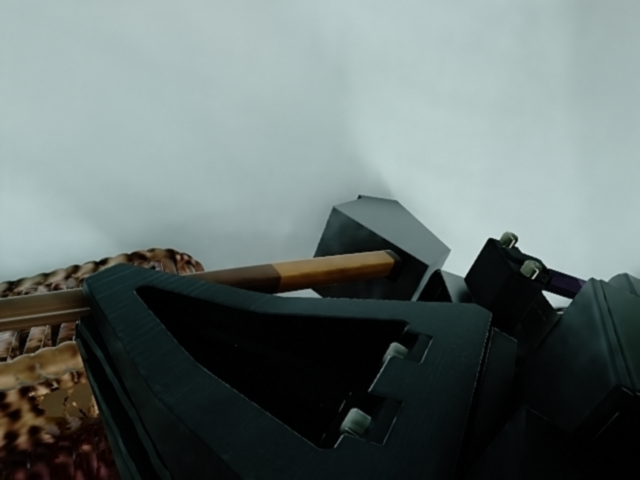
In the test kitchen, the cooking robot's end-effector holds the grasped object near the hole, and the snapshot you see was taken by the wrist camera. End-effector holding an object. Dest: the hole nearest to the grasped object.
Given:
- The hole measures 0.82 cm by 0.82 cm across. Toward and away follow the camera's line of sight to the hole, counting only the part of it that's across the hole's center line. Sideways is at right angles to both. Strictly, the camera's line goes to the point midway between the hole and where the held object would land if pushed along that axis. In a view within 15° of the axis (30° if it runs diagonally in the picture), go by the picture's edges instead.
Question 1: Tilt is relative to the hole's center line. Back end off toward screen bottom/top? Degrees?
Toward screen top, 14°
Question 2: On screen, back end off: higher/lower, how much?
Higher, 14°
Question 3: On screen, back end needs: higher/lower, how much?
Lower, 14°
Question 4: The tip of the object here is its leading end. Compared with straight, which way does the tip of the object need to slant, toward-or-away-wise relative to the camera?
Away from the camera
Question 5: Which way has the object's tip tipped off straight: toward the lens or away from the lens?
Toward the lens, by 8°.
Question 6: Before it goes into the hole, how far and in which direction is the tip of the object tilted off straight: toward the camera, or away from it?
8° toward the camera
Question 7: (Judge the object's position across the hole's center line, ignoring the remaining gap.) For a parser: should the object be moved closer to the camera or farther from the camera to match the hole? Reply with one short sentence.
It should be moved farther from the camera.
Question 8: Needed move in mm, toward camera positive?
-3.5 mm
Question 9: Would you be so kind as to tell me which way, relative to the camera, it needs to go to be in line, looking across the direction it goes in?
Away from the camera
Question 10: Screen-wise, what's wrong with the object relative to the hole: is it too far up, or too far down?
It's too far up on the screen.
